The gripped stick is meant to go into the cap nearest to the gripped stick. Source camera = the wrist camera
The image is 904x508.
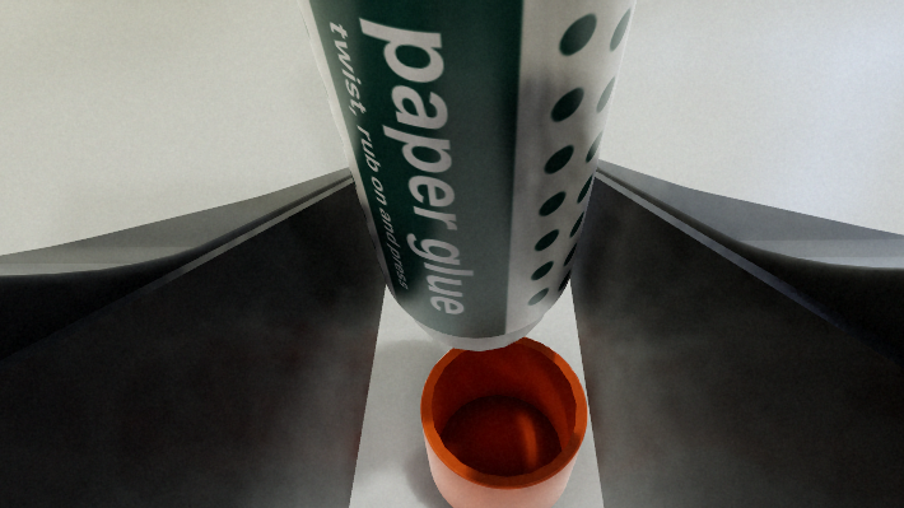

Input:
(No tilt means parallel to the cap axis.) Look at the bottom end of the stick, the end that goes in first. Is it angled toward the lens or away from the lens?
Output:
away

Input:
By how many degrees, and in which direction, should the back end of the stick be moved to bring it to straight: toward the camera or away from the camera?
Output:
8°, away from the camera

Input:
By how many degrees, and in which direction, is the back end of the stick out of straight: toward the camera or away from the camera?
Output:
8°, toward the camera

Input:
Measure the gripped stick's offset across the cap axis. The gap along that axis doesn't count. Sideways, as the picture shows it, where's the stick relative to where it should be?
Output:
Too far left

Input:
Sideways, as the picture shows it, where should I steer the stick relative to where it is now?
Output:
Further right

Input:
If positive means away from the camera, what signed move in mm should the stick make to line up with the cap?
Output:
-11 mm
